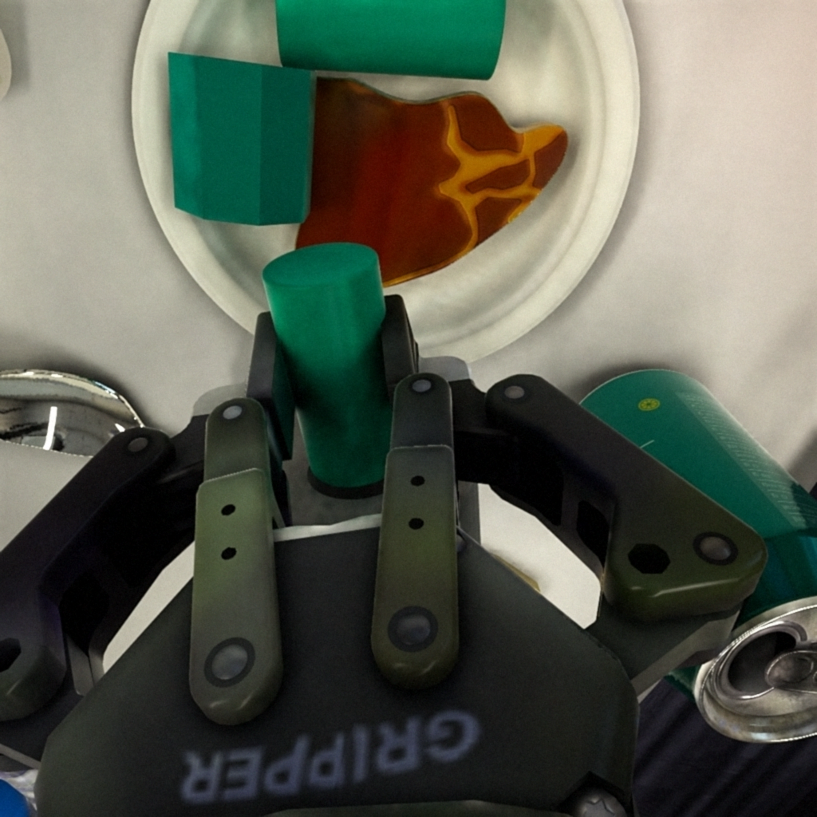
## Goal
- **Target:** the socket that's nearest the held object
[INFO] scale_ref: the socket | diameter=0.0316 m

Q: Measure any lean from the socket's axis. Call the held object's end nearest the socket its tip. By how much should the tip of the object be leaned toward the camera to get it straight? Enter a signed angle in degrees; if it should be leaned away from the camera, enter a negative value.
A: 4°

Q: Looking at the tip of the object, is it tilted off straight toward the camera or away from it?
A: Away

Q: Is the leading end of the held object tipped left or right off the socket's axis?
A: Right

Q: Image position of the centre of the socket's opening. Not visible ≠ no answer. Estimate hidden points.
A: [360, 466]

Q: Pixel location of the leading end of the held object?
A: [358, 456]

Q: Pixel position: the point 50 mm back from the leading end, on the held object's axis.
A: [326, 299]

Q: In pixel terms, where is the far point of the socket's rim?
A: [356, 438]

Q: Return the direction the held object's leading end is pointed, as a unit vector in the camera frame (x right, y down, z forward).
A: [0.11, 0.82, 0.55]

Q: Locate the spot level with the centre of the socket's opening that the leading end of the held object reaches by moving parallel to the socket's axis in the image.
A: [359, 465]
